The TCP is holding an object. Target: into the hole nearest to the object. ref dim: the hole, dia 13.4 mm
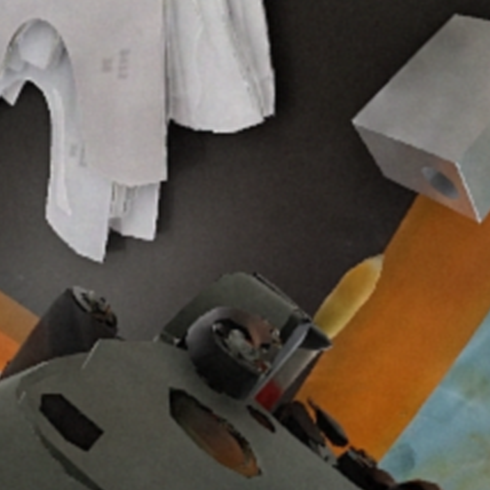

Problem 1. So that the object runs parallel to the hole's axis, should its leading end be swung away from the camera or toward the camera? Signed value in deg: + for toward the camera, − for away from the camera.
4
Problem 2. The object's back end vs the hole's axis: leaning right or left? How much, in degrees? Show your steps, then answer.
Leading end at (382, 254)
50 mm back along its center line: (274, 386)
If it were straight, that would be at (273, 383)
The difference has a component of 2.7 px right
At about 3.46 px/mm, that's 2.7 / 3.46 = 0.8 mm
Its back end leans asin(0.8 / 50) = 1° that way, so its leading end points left
Final answer: 1° right
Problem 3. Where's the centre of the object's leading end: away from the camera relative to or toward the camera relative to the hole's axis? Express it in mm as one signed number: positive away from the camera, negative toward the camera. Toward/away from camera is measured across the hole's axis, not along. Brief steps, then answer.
Leading end at (382, 254), hole at (440, 183)
Gap along the axis ≈ 26.4 mm
Pushed straight in, it lands at (436, 190)
Its miss has a component of 8.4 px away from the camera
Scale that way ≈ 1.18 px/mm
Offset = 8.4 / 1.18 = 7.1 mm
Final answer: 7.1
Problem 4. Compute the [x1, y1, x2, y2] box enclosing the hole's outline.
[422, 167, 459, 199]
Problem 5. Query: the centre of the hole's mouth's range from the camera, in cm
16.1 cm
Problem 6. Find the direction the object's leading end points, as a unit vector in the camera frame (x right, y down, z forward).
[0.63, -0.77, 0.10]
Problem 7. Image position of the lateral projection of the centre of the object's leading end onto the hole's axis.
(384, 249)
